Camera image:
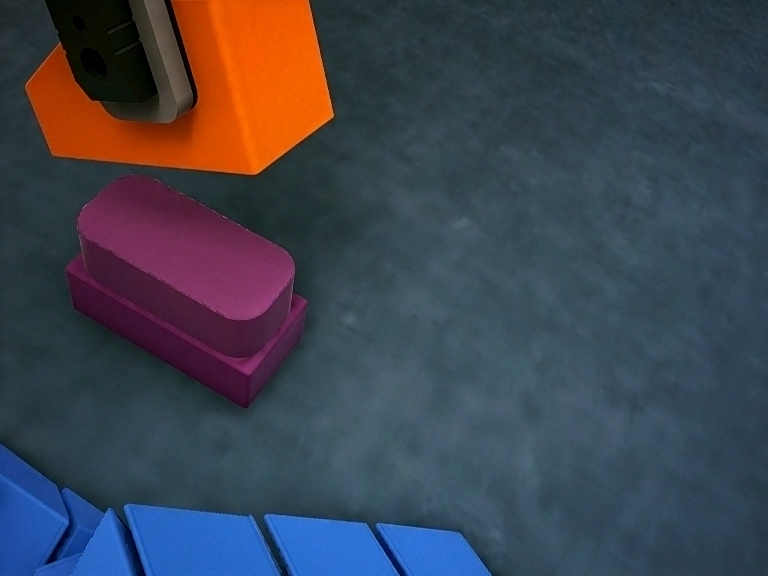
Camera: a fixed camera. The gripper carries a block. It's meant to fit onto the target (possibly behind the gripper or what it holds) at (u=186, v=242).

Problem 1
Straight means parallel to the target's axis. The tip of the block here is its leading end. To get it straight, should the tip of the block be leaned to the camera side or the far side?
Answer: Lean it 23.6° to the far side.

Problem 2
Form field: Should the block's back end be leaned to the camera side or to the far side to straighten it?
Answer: The back end should be leaned 23.6° to the camera side.

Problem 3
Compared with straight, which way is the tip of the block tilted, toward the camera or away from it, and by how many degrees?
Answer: Toward the camera, 23.6°

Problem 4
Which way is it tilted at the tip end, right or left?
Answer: right

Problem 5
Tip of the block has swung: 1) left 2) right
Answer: 2

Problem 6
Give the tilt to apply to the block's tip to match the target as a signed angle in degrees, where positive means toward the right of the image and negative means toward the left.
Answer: -15.2°

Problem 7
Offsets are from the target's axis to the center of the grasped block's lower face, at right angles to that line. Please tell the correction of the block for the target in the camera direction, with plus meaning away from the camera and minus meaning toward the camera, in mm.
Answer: +1.3 mm

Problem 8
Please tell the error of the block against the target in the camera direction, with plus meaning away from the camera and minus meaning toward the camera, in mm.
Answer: -1.3 mm

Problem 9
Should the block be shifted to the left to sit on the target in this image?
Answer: Yes
